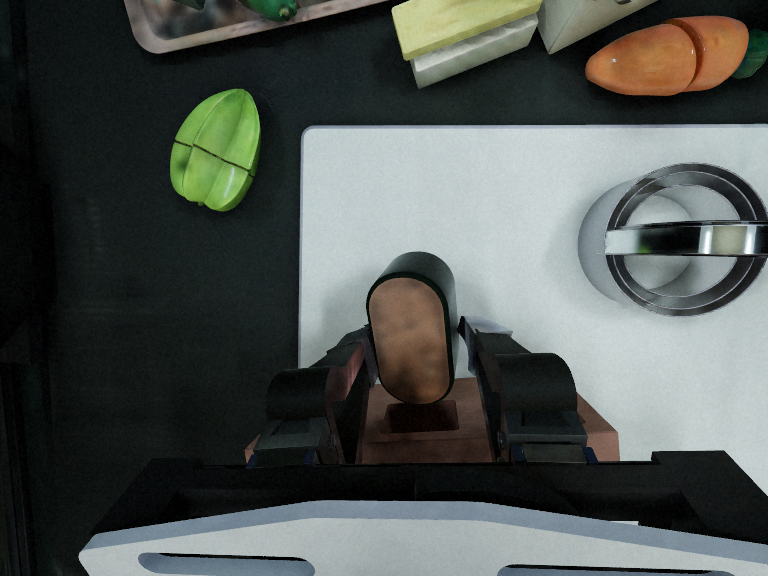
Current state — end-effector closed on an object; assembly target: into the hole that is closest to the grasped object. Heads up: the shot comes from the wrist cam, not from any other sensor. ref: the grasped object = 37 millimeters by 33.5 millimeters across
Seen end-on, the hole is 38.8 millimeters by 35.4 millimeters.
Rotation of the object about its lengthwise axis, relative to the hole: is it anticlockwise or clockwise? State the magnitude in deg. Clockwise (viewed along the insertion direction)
clockwise, 10°
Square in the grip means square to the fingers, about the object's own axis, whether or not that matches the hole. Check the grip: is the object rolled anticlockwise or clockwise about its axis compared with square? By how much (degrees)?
clockwise, 10°
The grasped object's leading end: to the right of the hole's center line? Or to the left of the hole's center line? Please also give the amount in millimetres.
right, 4 mm
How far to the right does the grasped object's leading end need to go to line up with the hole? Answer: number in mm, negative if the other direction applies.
-4
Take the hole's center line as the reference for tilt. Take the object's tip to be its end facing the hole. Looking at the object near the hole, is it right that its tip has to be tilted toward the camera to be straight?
Yes
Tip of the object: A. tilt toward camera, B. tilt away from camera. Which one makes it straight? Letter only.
A
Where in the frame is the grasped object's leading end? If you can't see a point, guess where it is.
(423, 385)
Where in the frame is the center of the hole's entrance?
(420, 415)
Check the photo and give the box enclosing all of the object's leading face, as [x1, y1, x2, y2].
[402, 367, 442, 408]
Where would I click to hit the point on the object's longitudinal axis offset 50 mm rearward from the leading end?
(413, 298)
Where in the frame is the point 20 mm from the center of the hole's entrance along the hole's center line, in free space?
(415, 378)
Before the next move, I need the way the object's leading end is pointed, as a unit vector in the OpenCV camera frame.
[0.14, 0.93, 0.35]
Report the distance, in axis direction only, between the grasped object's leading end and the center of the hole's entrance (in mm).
16 mm
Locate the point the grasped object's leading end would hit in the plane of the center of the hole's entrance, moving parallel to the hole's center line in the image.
(427, 415)
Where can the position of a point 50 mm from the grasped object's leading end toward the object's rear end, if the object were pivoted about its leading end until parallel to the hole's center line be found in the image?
(412, 291)
